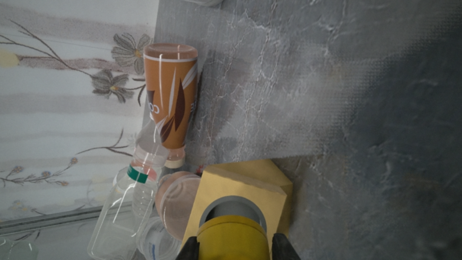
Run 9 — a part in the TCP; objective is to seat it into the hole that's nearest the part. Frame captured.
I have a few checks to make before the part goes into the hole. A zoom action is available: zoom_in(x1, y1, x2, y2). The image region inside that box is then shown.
zoom_in(140, 110, 290, 260)
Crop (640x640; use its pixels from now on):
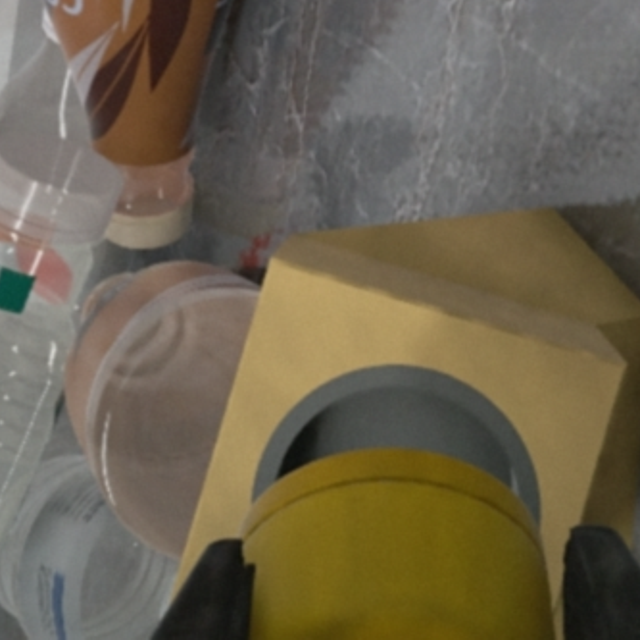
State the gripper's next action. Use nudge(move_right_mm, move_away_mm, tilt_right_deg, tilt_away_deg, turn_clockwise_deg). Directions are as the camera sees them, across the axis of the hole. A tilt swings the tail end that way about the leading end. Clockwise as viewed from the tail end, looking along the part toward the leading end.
nudge(0.6, 9.7, -1, -26, 0)
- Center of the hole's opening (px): (395, 510)
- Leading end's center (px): (389, 561)
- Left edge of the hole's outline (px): (271, 506)
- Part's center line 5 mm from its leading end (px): (389, 606)
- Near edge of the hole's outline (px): (399, 385)
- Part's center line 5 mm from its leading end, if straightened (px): (388, 585)
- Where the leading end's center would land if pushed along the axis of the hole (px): (393, 437)
